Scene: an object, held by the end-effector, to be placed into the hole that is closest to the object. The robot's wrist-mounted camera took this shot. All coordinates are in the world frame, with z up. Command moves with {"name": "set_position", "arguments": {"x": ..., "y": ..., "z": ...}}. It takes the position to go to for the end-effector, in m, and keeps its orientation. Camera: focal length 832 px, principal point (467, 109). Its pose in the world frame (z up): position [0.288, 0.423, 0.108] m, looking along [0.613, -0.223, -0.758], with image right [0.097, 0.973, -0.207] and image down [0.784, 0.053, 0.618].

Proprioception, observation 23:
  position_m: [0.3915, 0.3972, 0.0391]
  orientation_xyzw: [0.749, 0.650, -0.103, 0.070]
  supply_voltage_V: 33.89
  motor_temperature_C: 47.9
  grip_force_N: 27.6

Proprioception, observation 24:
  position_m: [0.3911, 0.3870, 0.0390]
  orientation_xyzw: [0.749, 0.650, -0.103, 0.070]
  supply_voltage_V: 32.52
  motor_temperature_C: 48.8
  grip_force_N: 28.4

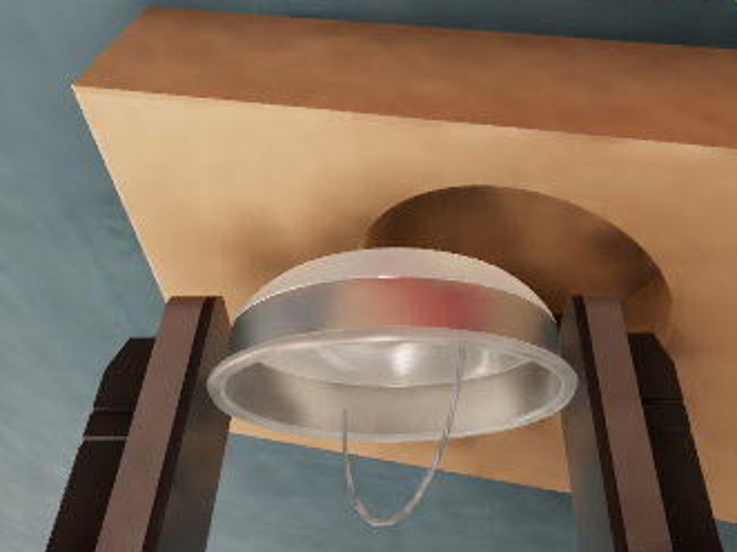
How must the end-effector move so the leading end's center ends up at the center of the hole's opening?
{"name": "set_position", "arguments": {"x": 0.4013, "y": 0.4019, "z": 0.0299}}

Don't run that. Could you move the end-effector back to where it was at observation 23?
{"name": "set_position", "arguments": {"x": 0.3915, "y": 0.3972, "z": 0.0391}}

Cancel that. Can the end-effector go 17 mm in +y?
{"name": "set_position", "arguments": {"x": 0.3911, "y": 0.4040, "z": 0.0390}}
